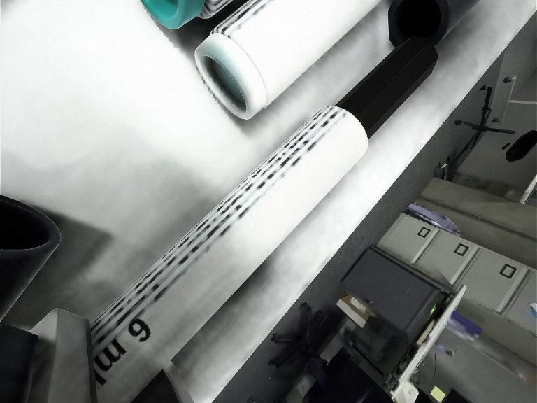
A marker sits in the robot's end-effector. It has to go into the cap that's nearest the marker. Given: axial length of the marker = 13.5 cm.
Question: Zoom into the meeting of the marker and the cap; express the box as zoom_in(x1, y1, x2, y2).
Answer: zoom_in(307, 0, 537, 230)
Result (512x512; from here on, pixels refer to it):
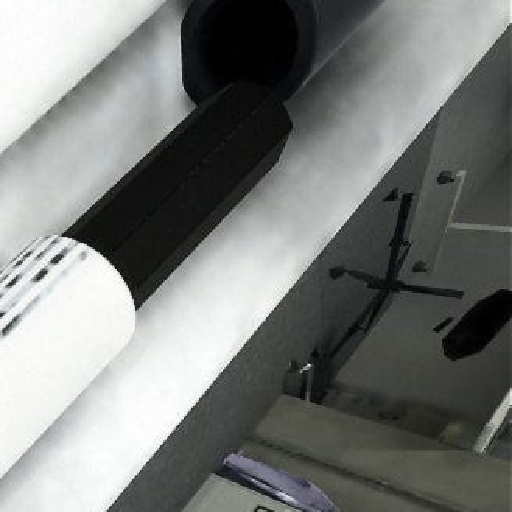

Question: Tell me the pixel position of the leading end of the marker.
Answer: (239, 131)

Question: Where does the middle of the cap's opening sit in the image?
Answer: (241, 49)

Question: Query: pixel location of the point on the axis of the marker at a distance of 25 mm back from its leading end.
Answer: (136, 234)

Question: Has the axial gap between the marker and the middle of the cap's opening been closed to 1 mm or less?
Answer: no

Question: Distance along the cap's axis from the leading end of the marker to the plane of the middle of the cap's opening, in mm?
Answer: 8.4 mm

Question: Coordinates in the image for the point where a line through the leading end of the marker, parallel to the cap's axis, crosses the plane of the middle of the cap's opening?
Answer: (272, 100)

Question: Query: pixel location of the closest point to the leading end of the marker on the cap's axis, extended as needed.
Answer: (207, 80)

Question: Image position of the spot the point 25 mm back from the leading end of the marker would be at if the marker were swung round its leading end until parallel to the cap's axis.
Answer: (132, 234)

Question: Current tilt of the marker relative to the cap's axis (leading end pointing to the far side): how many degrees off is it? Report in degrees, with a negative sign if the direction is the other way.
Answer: 1

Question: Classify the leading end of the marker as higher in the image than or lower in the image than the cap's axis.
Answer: lower

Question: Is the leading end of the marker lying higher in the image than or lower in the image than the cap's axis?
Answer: lower
